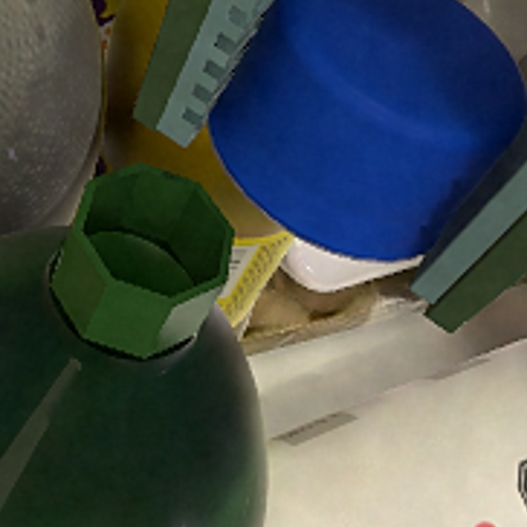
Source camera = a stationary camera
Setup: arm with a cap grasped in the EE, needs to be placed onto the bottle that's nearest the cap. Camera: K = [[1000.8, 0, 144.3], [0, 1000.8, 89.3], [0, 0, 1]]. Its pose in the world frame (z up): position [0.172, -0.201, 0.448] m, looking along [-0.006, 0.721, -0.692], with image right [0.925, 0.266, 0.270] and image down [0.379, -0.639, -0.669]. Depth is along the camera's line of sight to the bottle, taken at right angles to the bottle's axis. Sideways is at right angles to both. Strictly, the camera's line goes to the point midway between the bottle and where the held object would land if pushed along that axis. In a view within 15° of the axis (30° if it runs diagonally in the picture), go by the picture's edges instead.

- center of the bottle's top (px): (155, 230)
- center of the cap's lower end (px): (331, 152)
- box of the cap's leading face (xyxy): [206, 58, 452, 263]
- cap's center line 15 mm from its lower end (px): (393, 60)
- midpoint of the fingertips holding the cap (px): (331, 153)
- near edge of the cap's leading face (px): (293, 236)
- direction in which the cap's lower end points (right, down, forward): [-0.33, 0.69, 0.64]

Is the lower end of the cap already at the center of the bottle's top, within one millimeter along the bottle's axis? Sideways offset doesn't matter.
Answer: no
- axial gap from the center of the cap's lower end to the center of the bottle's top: 34 mm
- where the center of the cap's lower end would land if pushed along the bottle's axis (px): (234, 304)

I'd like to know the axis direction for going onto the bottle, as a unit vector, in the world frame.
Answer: [0.00, 0.00, -1.00]

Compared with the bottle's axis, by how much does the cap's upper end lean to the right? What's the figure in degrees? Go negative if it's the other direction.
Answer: 2

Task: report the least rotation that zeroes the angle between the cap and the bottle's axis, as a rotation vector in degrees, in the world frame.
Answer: [4, -2, 0]

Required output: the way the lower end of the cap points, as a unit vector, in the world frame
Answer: [-0.04, -0.07, -1.00]

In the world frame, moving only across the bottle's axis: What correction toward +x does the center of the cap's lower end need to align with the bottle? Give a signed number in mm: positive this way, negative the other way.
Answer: -14

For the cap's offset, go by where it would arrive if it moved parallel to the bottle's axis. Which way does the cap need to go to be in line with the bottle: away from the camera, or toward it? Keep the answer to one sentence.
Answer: It needs to go away from the camera.

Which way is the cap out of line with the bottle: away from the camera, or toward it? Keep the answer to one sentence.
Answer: It is out of line toward the camera.

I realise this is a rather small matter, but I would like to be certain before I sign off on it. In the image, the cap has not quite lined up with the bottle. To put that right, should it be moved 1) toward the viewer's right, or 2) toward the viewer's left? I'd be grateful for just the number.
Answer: 2

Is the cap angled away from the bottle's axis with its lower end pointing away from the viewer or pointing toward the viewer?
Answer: toward
